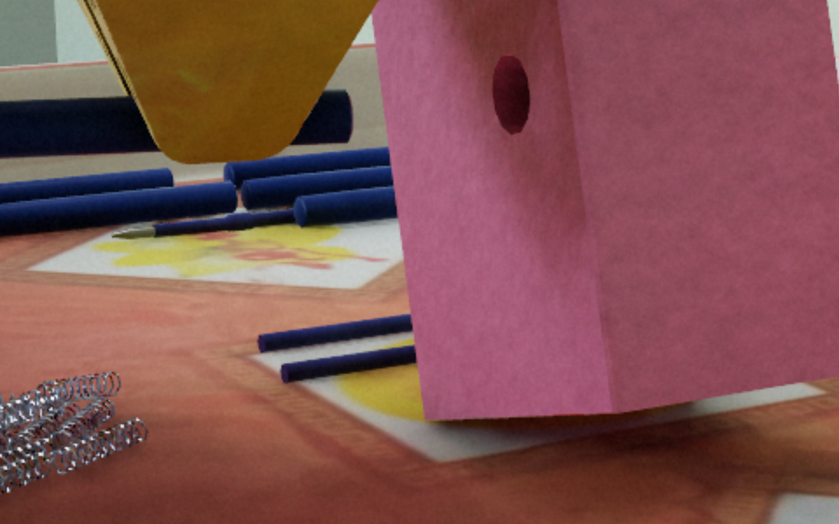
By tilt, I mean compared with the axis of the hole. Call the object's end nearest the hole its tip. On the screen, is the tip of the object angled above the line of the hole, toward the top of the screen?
No

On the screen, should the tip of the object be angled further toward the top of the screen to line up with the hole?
Yes

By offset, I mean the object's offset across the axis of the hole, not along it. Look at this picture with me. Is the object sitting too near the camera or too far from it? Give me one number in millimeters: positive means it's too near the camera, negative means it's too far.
-2.8 mm

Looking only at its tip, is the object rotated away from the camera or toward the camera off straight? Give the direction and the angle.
Toward the camera, 12°

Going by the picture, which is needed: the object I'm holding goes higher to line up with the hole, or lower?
higher
